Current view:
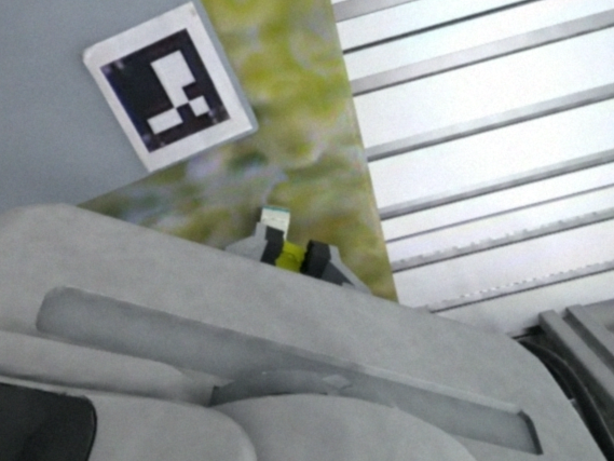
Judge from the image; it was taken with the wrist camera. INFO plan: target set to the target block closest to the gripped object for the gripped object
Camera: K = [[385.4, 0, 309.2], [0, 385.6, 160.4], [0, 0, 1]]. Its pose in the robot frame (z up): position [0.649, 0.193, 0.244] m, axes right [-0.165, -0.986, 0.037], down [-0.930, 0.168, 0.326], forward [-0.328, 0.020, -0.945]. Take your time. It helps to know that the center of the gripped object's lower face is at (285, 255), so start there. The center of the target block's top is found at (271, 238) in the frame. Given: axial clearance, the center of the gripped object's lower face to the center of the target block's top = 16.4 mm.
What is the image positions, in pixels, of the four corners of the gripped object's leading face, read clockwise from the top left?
(278, 237), (305, 249), (291, 272), (264, 260)
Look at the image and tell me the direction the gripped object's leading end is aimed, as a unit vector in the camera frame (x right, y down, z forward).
[-0.04, -0.32, 0.95]
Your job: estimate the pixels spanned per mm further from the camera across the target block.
1.6
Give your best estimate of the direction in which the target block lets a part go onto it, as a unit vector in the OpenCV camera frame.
[-0.04, -0.33, 0.94]
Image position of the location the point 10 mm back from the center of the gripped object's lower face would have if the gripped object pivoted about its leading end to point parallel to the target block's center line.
(284, 266)
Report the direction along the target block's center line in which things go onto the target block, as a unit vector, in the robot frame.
[0.00, 0.00, -1.00]
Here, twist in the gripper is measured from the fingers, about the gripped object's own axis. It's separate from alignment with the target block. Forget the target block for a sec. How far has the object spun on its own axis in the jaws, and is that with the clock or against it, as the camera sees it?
8 degrees with the clock
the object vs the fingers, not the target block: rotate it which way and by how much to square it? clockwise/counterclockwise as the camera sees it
counterclockwise, 8°
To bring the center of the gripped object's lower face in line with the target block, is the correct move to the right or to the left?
Left
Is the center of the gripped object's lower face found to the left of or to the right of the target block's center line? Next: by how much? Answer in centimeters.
Right, 0.79 cm
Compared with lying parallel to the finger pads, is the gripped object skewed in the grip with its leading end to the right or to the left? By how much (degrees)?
0 deg
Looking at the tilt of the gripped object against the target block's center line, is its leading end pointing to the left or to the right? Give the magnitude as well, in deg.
0 deg
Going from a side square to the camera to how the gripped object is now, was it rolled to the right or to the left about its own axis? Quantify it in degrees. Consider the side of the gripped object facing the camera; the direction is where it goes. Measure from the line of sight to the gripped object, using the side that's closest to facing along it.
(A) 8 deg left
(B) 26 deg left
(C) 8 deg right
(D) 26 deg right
D
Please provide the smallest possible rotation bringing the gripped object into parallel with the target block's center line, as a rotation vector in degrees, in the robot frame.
[-1, 0, 0]
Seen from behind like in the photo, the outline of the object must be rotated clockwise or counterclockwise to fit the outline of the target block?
counterclockwise
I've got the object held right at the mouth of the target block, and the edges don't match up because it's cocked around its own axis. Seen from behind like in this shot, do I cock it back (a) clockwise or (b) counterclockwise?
b
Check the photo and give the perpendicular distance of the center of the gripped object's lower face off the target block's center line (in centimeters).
0.79 cm
